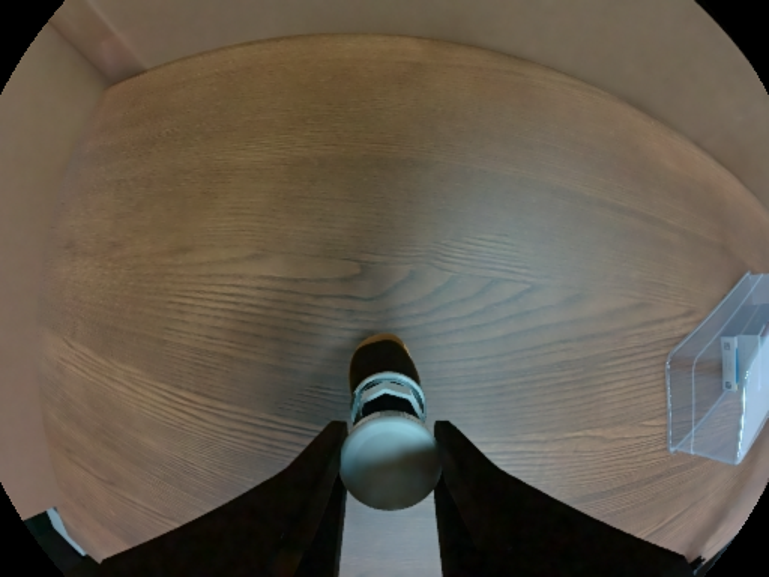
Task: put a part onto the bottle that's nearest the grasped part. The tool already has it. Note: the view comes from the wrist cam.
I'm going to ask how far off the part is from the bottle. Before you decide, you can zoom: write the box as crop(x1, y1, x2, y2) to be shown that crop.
crop(310, 370, 480, 540)
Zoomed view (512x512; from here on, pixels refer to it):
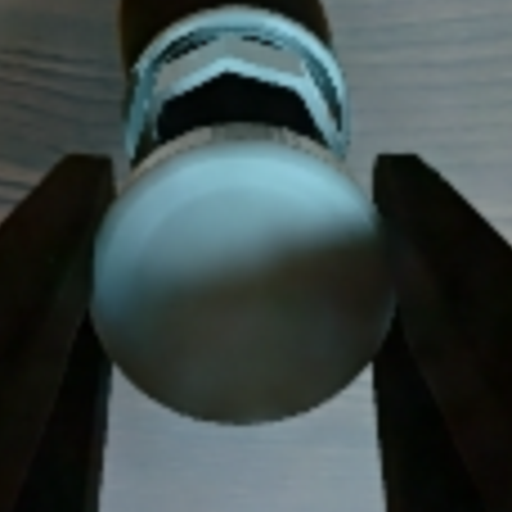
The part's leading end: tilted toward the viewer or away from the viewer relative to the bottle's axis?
Away
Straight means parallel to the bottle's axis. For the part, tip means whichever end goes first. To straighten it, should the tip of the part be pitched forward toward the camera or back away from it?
The tip should be pitched forward toward the camera.
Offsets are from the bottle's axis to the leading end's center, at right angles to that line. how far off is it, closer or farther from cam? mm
farther, 8.5 mm
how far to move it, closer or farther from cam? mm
closer, 8.5 mm
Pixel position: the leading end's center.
(241, 254)
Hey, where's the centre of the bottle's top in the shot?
(236, 158)
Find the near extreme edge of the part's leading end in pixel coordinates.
(238, 122)
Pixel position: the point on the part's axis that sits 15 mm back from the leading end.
(242, 289)
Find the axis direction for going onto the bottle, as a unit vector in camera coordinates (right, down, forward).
[0.01, 0.09, 1.00]
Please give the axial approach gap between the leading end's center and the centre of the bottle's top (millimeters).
8.1 mm
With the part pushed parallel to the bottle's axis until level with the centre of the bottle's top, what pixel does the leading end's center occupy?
(240, 224)
